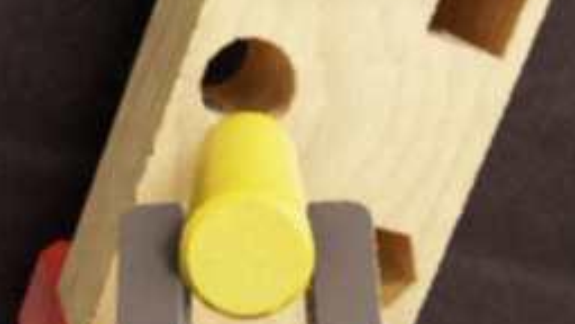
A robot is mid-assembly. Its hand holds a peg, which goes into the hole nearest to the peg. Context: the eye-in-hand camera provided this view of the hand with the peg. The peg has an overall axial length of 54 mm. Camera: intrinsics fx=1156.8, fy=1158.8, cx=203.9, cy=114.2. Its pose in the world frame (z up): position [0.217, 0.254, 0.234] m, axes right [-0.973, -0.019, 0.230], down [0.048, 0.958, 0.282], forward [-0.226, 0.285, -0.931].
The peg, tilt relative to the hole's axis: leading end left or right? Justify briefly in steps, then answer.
Leading end at (247, 158)
50 mm back along its center line: (246, 248)
If it were straight, that would be at (356, 290)
The difference has a component of 106.2 px left
At about 8.03 px/mm, that's 106.2 / 8.03 = 13.2 mm
Its tail end leans asin(13.2 / 50) = 15° that way, so its leading end points right
Answer: right

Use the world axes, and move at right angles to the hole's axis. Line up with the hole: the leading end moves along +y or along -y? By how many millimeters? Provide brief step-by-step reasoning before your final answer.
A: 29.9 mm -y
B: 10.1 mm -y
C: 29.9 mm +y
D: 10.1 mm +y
Move right ≈ 2.0 mm, along [-1.00, -0.02, 0.00]
Move down in the image ≈ -10.1 mm, along [-0.02, 1.00, 0.00]
y: 2.0 × -0.02 + -10.1 × 1.0 = -10.1 mm
Answer: B

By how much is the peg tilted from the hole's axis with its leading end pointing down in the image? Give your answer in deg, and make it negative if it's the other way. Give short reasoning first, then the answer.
Leading end at (247, 158)
50 mm back along its center line: (246, 248)
If it were straight, that would be at (356, 290)
The difference has a component of 45.8 px up in the image
At about 7.7 px/mm, that's 45.8 / 7.7 = 5.9 mm
Its tail end leans asin(5.9 / 50) = 7° that way, so its leading end points down in the image
Answer: 7

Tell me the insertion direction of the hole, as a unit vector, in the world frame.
[0.00, 0.00, -1.00]

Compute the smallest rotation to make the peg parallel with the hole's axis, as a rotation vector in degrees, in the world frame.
[-7, -16, 0]

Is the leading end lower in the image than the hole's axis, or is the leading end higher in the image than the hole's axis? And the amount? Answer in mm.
lower, 10.1 mm

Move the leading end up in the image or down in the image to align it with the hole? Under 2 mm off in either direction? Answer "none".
up

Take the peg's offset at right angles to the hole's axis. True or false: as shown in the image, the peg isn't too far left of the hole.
False

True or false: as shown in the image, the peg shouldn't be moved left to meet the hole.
True

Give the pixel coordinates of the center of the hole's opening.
(248, 86)

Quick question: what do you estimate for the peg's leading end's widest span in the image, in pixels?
97 px

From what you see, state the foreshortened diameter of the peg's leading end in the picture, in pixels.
94 px

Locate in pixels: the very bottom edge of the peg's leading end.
(246, 205)

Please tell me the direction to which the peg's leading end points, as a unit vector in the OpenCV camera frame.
[0.04, -0.17, 0.98]

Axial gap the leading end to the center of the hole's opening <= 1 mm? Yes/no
no

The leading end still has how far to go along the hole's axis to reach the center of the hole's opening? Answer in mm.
6.5 mm

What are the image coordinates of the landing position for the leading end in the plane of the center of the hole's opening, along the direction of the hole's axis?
(236, 146)
